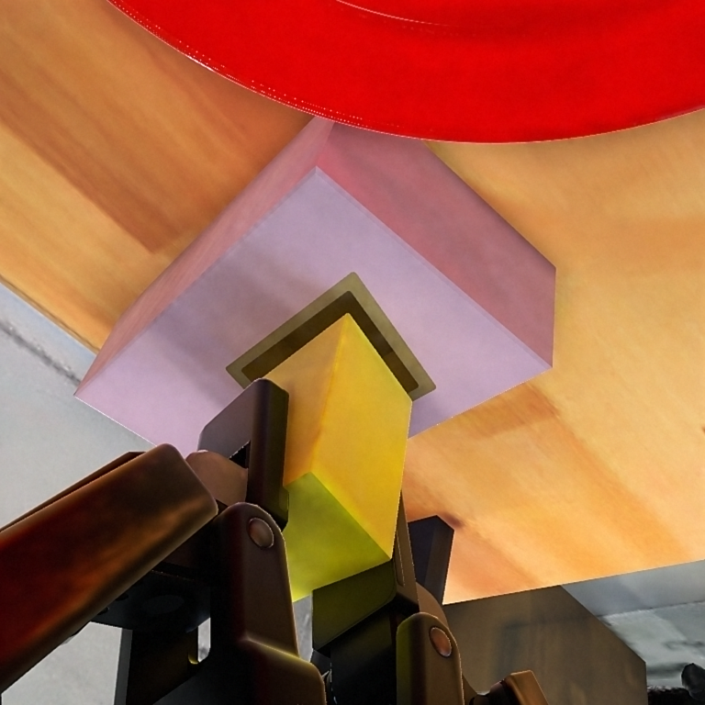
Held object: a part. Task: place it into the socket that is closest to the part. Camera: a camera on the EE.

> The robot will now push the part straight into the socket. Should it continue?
Not yet. Swing the part's rear end 2° to the left and 3° away from the viewer, pivoting on its leading end. Then push it straight in.
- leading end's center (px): x=324, y=397
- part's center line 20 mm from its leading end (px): x=307, y=468
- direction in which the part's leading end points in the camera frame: [0.15, -0.70, 0.70]
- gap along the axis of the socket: 5.0 mm
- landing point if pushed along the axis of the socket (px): x=329, y=380
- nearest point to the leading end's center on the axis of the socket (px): x=322, y=394
